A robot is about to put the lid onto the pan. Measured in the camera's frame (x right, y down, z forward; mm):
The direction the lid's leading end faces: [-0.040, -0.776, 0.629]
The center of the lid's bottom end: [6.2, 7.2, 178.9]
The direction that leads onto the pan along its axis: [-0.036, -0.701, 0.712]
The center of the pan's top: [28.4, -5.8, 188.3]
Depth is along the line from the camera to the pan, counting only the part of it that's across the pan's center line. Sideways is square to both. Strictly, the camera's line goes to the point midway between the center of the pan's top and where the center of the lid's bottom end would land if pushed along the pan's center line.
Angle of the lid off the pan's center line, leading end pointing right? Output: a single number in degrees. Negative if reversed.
+1
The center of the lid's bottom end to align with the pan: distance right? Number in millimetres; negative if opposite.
+23
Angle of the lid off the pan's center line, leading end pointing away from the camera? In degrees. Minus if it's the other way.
-6
